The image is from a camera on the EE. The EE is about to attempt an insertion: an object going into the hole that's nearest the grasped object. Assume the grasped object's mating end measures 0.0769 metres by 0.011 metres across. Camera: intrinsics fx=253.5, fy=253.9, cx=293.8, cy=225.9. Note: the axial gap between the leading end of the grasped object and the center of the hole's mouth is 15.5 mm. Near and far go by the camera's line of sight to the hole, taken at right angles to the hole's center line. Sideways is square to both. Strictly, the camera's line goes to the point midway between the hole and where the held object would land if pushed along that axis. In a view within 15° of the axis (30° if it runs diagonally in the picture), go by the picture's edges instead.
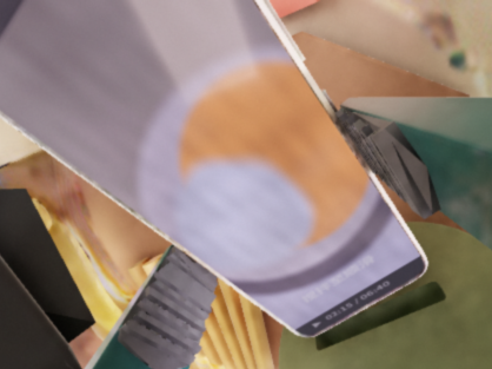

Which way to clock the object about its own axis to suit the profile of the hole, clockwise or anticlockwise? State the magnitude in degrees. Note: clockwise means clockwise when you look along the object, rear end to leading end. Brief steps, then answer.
Across its leading end, its midline runs from [312, 331] to [420, 269]
Matched to the hole, that would run from [311, 325] to [424, 275]
So it's rolled about 7° anticlockwise
Final answer: 7 degrees clockwise

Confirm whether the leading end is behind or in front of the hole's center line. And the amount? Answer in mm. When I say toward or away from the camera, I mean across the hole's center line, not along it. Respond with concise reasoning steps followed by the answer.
Leading end at [362, 302], hole at [372, 318]
Gap along the axis ≈ 15.5 mm
Pushed straight in, it lands at [376, 316]
Its miss has a component of 1.7 px toward the viewer
Scale that way ≈ 1.61 px/mm
Offset = 1.7 / 1.61 = 1.1 mm
Final answer: 1.1 mm in front

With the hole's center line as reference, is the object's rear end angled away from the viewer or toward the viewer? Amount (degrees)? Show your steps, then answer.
If it were straight, the object would be seen about 40° from end-on
It's seen about 41° from end-on
Its rear end leans 41 - 40 = 1° away from the viewer, so its leading end points toward the viewer
Final answer: 1 degree away

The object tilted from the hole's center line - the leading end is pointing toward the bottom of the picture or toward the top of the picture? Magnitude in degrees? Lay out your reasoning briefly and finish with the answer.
Leading end at [362, 302]
50 mm back along its center line: [306, 244]
If it were straight, that would be at [305, 246]
The difference has a component of 2.5 px toward the top of the picture
At about 2.31 px/mm, that's 2.5 / 2.31 = 1.1 mm
Its rear end leans asin(1.1 / 50) = 1° that way, so its leading end points toward the bottom of the picture
Final answer: 1 degree down

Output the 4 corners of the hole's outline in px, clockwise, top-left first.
[315, 333], [436, 279], [447, 298], [316, 351]

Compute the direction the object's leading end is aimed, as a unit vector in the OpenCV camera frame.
[0.61, 0.64, 0.46]
